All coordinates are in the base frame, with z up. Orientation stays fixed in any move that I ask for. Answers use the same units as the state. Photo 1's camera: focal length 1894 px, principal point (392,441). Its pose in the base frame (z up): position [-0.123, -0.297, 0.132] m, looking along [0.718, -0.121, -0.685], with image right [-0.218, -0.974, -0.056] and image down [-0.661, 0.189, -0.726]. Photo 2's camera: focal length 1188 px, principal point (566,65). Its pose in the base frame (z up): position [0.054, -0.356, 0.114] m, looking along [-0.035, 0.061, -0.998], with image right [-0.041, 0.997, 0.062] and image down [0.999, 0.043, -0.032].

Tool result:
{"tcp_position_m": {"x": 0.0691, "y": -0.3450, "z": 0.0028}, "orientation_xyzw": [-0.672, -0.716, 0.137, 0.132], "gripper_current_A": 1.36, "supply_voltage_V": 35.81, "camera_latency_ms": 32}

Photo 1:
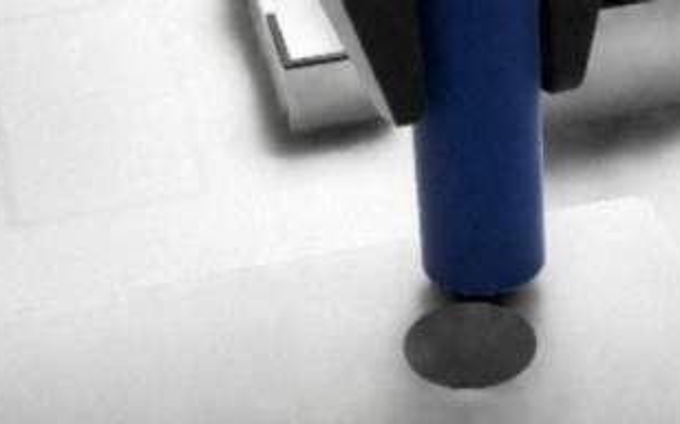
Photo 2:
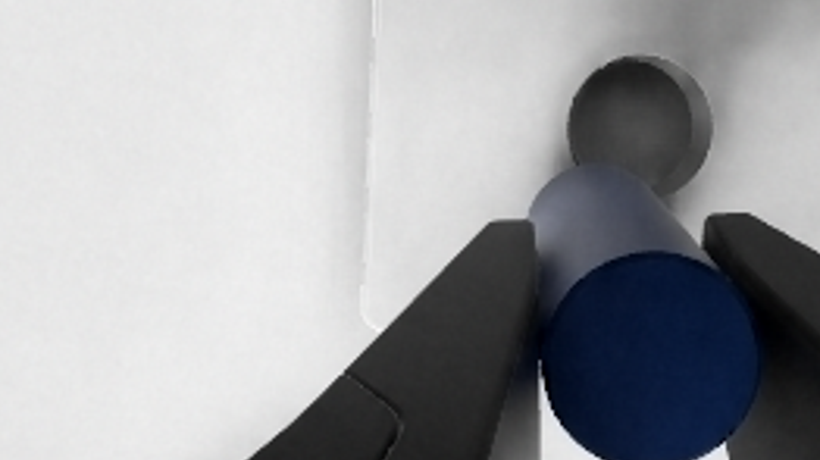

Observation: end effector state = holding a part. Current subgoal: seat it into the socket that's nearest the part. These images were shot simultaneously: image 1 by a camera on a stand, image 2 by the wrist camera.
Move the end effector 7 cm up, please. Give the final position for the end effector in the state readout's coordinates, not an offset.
{"x": 0.0691, "y": -0.3450, "z": 0.0728}
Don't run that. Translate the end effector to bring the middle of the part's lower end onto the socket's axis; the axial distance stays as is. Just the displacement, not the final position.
{"x": -0.0122, "y": 0.0051, "z": 0.0000}
